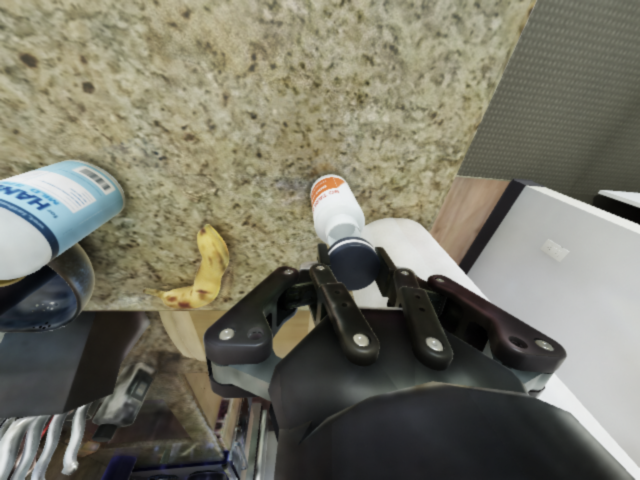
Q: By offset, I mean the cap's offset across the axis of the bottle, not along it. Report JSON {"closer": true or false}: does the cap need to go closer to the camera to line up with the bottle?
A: {"closer": false}
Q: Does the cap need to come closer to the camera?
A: No.
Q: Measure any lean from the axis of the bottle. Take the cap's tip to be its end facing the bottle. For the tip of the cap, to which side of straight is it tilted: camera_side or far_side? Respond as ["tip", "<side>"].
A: ["tip", "far_side"]
